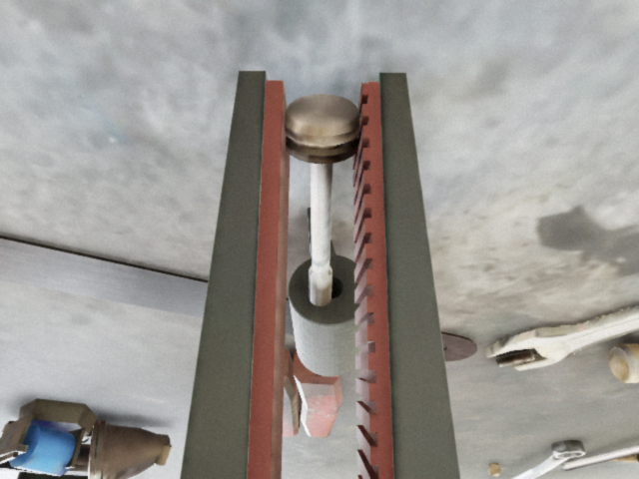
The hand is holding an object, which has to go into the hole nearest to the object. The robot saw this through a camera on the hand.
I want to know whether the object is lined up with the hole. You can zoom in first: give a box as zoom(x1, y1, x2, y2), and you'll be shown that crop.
zoom(260, 220, 420, 380)
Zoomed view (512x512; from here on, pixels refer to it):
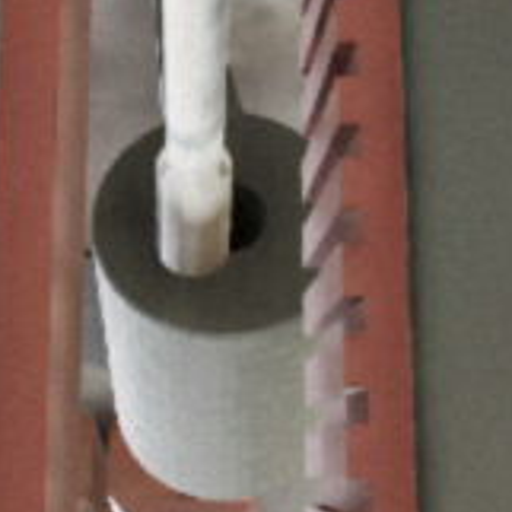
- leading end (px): (193, 249)
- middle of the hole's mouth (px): (223, 216)
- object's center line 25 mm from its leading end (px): (195, 35)
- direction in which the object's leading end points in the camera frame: [0.00, 0.72, 0.70]
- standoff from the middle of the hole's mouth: 1.6 mm
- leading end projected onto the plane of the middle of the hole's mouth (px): (193, 258)
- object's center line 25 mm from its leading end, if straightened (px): (187, 67)
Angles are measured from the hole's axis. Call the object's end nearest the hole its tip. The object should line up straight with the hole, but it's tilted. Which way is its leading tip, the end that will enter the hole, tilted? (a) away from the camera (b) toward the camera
b
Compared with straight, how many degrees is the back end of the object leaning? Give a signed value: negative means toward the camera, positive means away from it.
+7°
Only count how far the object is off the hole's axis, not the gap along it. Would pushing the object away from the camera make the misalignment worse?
No
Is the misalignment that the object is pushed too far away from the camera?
No
